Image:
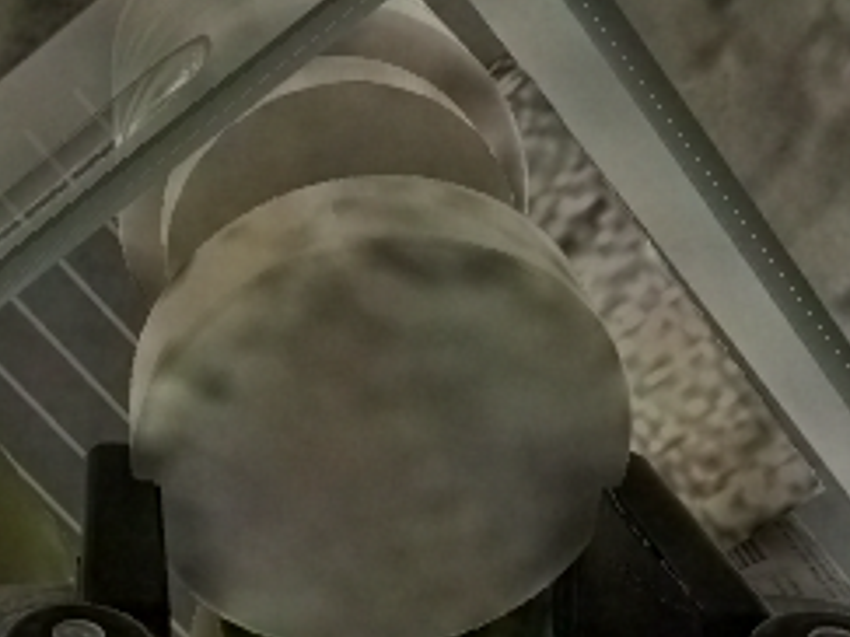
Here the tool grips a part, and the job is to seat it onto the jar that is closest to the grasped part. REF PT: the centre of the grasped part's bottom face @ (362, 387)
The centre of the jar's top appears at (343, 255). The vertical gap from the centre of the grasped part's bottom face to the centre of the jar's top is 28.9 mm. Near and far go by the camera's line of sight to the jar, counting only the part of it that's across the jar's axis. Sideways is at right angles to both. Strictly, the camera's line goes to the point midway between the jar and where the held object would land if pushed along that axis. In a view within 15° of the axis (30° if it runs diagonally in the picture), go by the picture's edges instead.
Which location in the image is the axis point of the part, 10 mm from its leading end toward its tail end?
(377, 440)

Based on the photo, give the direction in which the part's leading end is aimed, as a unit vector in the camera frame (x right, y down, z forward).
[-0.01, -0.50, 0.87]

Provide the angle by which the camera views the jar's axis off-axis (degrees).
21

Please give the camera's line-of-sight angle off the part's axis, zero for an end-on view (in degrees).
32

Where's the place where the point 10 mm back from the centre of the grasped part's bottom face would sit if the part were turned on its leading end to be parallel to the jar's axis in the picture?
(378, 430)

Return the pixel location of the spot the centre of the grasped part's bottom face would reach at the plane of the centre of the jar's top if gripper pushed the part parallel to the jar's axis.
(325, 285)

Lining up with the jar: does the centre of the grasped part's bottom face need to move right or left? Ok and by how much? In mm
3.1 mm right

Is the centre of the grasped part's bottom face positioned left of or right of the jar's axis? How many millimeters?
3.1 mm left

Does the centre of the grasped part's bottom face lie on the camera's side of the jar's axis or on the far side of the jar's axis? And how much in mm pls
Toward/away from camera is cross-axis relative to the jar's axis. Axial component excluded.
2.6 mm to the far side

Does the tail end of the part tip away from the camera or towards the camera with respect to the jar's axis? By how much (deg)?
6° away

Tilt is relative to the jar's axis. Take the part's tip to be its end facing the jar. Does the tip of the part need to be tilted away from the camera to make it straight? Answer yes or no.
yes
